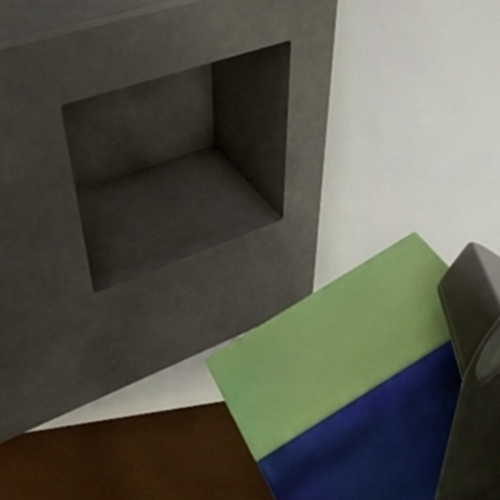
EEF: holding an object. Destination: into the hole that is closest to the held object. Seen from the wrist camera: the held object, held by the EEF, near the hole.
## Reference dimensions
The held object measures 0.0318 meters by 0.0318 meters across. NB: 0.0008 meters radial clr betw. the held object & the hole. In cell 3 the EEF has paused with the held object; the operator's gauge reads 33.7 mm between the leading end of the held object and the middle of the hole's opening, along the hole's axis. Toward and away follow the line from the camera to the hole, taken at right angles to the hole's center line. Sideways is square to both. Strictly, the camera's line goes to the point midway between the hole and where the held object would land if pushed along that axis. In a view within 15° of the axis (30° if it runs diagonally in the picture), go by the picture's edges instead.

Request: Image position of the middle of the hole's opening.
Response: (189, 171)

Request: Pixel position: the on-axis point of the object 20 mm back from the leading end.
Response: (417, 463)

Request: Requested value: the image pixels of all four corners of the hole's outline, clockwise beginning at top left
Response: (60, 105), (291, 39), (283, 219), (93, 293)

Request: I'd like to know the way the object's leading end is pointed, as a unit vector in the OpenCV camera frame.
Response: [-0.44, -0.56, 0.70]

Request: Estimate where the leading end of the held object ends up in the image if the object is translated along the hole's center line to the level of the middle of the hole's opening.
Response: (227, 226)

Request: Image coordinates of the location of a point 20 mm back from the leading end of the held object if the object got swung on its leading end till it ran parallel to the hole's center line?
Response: (440, 470)

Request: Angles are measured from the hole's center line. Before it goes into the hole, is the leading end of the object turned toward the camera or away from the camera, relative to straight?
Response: away

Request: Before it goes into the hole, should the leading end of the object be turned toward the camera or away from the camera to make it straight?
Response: toward

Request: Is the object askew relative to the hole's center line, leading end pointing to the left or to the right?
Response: Right

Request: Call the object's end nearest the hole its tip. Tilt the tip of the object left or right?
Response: Left

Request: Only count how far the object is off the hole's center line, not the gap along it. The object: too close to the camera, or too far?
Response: Too far

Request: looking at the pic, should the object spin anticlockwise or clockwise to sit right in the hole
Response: clockwise

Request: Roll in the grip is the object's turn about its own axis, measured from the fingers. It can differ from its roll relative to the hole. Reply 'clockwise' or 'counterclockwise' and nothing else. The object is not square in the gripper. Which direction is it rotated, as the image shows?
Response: clockwise

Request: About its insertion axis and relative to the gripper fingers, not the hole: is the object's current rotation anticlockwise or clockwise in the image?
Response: clockwise

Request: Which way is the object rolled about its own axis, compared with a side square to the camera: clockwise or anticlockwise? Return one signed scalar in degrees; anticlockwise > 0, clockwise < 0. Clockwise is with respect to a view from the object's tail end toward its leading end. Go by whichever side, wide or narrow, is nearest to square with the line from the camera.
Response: -4
